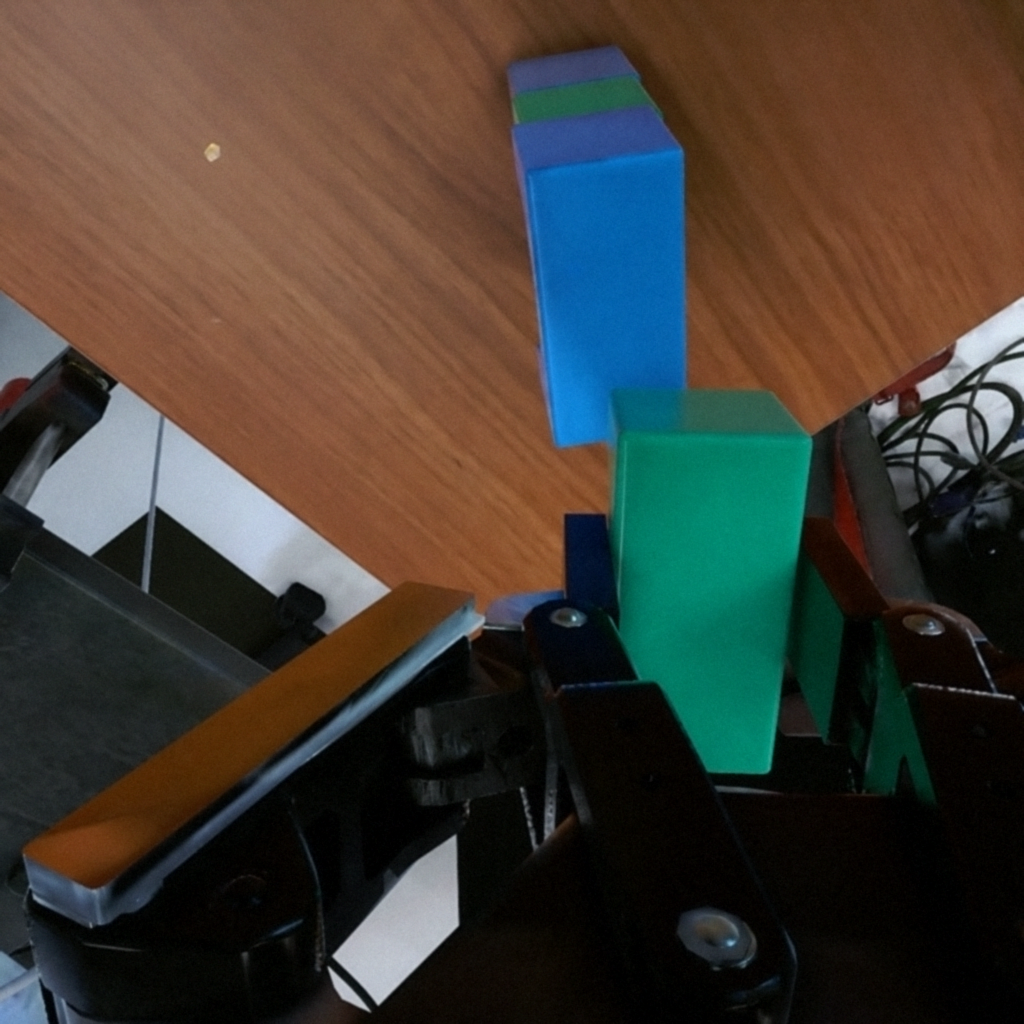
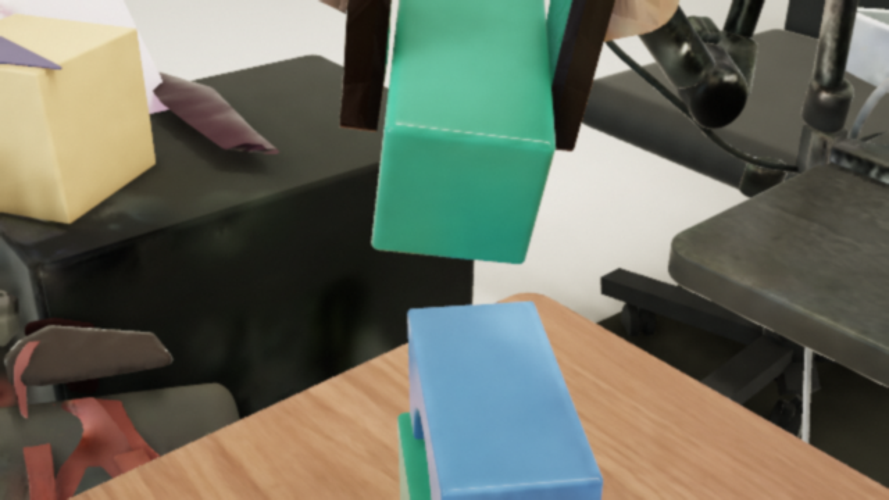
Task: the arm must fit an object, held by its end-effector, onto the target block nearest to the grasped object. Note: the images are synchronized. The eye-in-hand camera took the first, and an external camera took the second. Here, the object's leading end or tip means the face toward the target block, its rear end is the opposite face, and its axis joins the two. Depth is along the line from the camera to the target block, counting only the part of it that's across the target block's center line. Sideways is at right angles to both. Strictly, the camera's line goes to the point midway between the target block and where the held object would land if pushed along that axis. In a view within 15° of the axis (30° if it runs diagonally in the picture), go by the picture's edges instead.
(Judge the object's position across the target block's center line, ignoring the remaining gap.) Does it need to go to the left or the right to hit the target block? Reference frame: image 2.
right
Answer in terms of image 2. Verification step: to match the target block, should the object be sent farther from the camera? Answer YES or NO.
NO
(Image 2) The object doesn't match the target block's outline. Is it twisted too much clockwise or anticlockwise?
clockwise
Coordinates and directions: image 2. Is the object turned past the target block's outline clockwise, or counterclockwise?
clockwise
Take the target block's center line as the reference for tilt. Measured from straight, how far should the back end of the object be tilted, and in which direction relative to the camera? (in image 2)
17°, away from the camera
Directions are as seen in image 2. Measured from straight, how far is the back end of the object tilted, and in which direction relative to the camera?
17°, toward the camera
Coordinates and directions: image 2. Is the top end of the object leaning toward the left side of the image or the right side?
Right side
